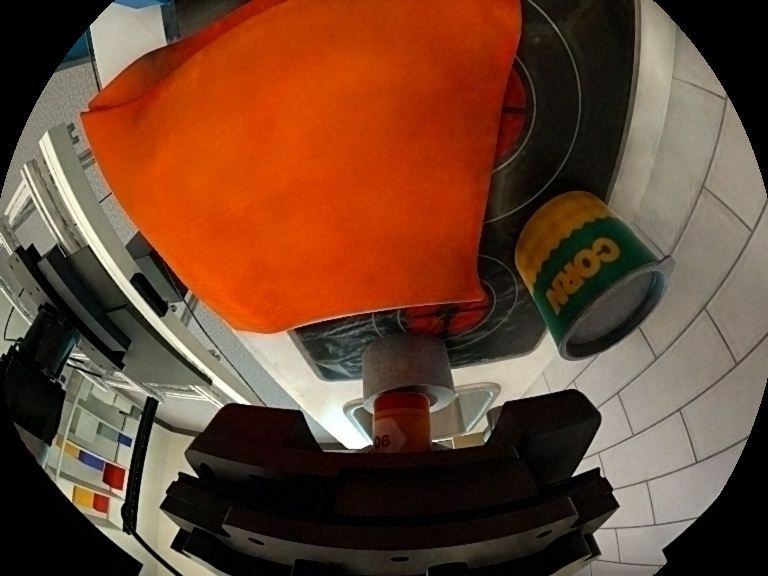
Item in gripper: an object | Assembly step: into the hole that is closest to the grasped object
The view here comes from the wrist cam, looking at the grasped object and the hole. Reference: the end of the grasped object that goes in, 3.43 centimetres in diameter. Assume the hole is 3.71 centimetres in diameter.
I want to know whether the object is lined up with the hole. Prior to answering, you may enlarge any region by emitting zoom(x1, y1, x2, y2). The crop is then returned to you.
zoom(330, 360, 470, 500)
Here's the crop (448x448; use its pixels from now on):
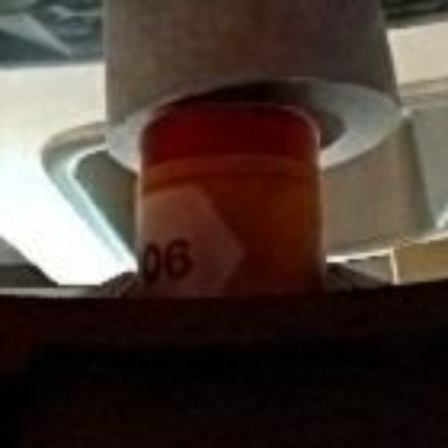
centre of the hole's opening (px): (256, 140)
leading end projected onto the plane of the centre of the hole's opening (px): (227, 121)
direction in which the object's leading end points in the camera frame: [0.00, -0.73, 0.68]
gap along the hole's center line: 1 mm

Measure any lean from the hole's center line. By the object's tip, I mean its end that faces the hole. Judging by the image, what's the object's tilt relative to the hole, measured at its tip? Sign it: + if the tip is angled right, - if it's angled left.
4°

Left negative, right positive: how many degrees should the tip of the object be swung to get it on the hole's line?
-4°
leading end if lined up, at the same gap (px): (257, 146)
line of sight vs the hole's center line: 71 deg

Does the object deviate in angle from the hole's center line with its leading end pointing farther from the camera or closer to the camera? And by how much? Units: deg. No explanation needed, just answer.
1 deg closer

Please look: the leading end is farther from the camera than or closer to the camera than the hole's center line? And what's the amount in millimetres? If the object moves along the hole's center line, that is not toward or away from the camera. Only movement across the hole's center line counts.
13 mm closer

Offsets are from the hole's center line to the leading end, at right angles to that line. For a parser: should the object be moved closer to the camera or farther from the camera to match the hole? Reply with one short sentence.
It should be moved farther from the camera.
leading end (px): (228, 128)
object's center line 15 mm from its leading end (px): (230, 203)
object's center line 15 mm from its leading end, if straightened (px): (235, 202)
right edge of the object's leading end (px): (317, 123)
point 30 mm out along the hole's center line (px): (272, 281)
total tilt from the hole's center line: 4 deg
